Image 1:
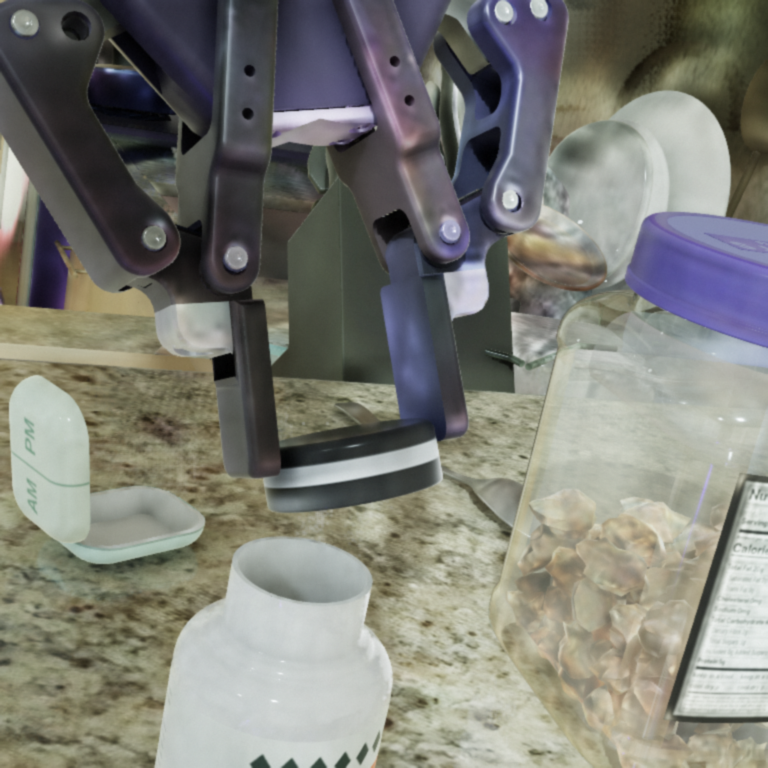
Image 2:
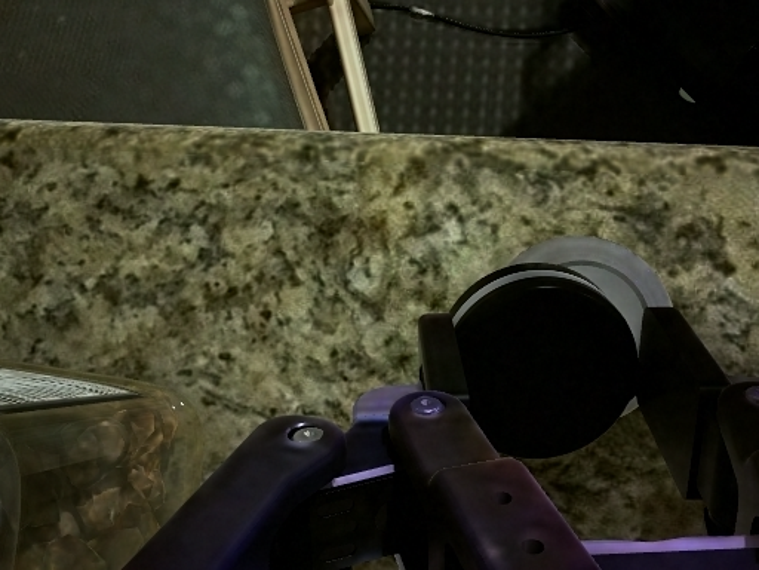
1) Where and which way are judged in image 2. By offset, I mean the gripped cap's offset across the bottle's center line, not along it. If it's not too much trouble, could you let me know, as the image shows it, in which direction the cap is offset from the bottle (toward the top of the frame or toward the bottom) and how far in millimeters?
Toward the bottom of the frame, 5.3 mm

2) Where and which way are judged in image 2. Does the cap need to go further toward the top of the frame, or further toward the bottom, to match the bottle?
Further toward the top

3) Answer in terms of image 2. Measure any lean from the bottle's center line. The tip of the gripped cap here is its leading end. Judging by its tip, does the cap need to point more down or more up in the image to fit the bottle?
down

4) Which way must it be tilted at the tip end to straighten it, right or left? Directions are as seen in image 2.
right

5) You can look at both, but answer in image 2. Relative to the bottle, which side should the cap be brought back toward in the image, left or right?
Right
